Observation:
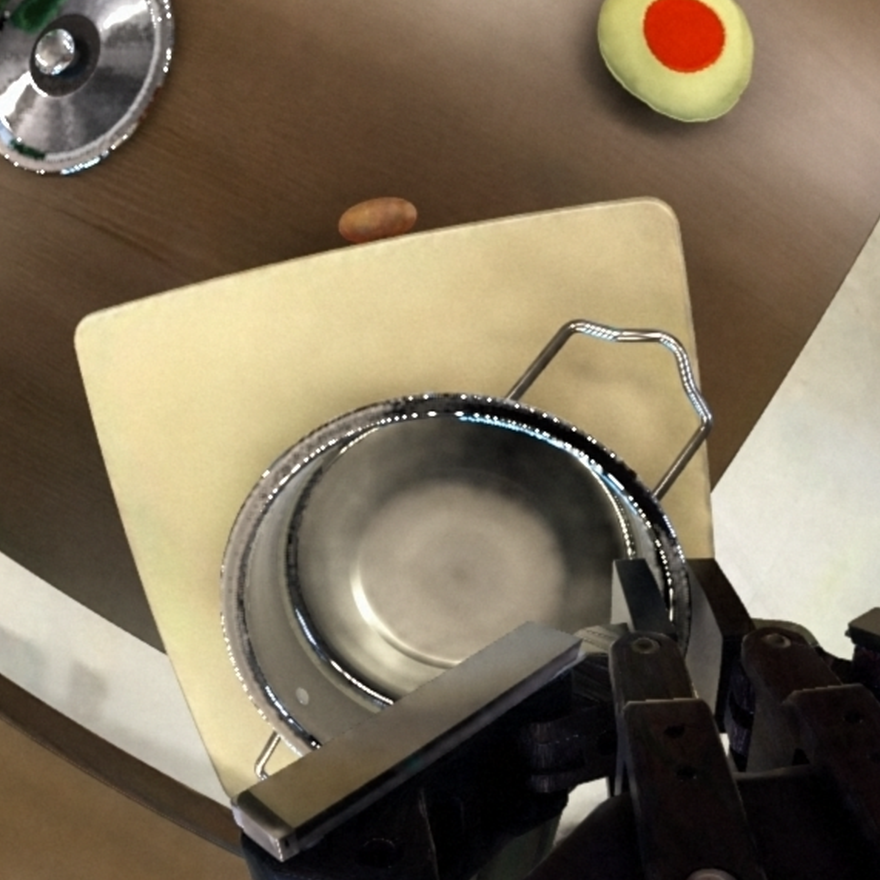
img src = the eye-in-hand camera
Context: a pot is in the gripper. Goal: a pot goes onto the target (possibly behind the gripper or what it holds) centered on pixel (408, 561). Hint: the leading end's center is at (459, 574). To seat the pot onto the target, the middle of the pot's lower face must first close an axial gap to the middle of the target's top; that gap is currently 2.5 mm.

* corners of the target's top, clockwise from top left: (64, 324), (676, 195), (725, 757), (230, 809)
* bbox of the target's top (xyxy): [64, 195, 725, 809]
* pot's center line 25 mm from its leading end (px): (452, 623)
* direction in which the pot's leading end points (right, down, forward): [0.03, -0.30, 0.95]
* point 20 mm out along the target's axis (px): (396, 598)
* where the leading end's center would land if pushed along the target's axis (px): (460, 569)
